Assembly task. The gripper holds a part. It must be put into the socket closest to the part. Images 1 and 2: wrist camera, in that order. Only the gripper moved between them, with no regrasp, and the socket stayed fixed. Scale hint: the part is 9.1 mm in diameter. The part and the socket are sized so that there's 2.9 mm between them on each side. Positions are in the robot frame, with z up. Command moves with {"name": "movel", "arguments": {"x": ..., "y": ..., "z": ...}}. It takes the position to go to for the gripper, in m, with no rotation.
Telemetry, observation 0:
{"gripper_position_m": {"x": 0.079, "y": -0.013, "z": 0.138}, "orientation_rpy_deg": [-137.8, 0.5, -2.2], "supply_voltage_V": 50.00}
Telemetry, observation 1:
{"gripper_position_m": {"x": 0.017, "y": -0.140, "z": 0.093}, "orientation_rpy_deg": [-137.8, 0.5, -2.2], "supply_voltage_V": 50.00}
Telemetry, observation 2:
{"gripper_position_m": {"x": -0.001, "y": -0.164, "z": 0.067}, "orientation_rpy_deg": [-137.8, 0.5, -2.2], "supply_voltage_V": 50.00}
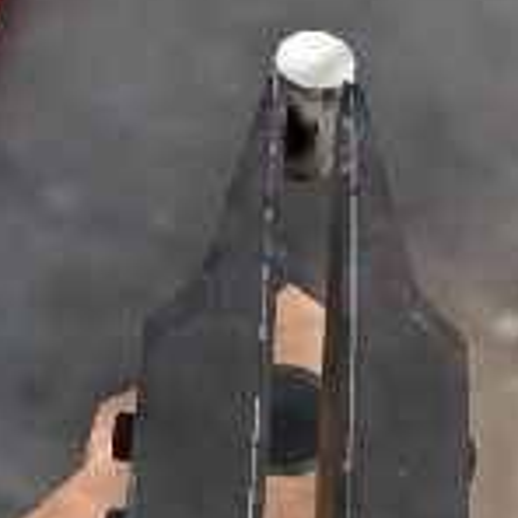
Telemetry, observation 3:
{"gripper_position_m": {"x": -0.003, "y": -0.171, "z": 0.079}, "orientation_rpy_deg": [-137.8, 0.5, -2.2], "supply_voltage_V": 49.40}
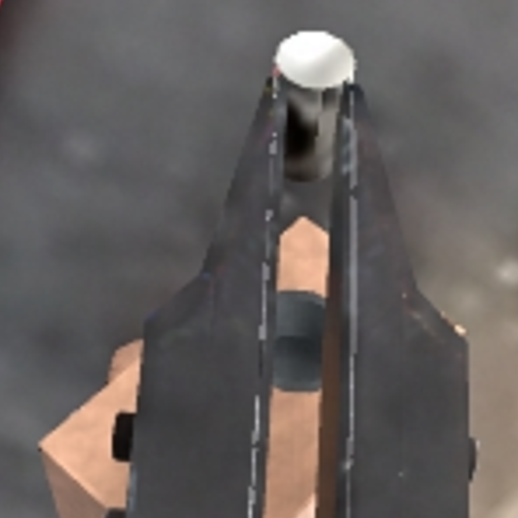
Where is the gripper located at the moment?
{"x": -0.003, "y": -0.171, "z": 0.079}

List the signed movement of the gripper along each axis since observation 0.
{"x": -0.082, "y": -0.158, "z": -0.059}
